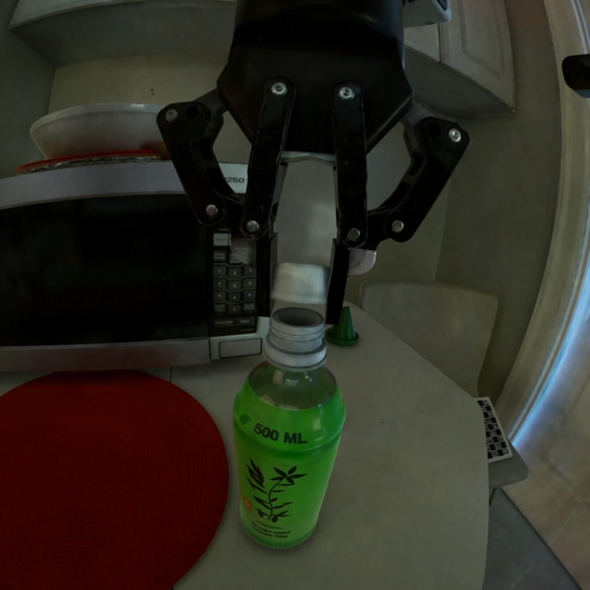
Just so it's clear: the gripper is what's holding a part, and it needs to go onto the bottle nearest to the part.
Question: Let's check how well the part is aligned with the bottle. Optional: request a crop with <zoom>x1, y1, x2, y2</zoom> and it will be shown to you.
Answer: <zoom>240, 230, 350, 340</zoom>
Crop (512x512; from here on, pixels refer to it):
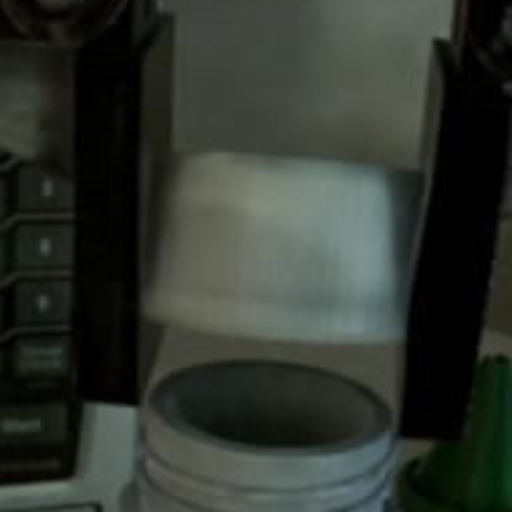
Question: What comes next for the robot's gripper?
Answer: Swing the part's top 14 degrees nearer to the camera, pivoting on its leading end. Move the part 3.7 mm nearer to the camera. Then push it straight on.
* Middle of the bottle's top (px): (271, 403)
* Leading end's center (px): (276, 325)
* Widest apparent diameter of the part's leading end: 288 px
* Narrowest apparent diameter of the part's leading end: 29 px
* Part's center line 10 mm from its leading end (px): (284, 229)
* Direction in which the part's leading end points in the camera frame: [-0.08, 0.99, 0.09]
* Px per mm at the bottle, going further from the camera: 3.8
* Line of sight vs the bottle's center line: 67 degrees
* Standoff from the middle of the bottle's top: 7.2 mm
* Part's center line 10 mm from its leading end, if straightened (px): (285, 233)
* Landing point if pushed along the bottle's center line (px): (270, 389)
